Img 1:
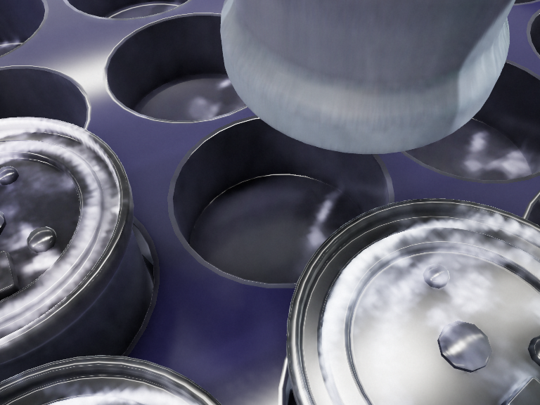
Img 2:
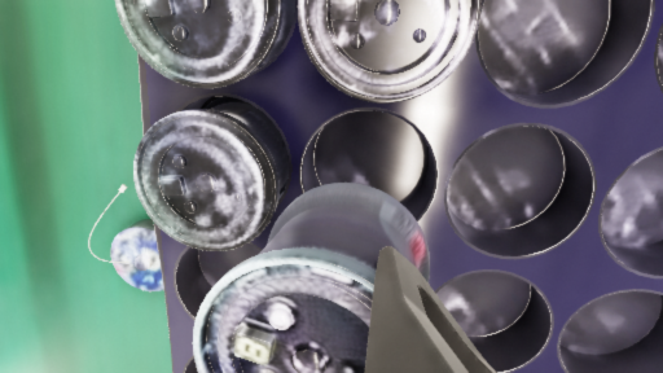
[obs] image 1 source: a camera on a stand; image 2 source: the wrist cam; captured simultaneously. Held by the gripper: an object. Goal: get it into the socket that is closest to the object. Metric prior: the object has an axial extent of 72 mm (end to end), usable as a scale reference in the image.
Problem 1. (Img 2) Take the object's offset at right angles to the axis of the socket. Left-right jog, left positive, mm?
-3 mm
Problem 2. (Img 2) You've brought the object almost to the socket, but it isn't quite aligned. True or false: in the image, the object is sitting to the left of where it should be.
True
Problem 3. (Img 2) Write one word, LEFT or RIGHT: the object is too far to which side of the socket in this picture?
LEFT
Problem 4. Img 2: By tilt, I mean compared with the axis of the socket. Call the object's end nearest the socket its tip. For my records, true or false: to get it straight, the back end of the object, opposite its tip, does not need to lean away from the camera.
False
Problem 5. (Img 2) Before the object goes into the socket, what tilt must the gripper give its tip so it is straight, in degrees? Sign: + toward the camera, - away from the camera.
+2°
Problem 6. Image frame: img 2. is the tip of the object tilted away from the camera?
yes
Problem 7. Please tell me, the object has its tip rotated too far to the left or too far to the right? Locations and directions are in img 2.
Too far to the right.
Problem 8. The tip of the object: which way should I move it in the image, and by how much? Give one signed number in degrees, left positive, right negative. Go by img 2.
5°
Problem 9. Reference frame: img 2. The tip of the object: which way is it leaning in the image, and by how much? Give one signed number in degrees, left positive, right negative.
-5°
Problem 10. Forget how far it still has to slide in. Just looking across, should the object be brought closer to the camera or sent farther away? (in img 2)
closer
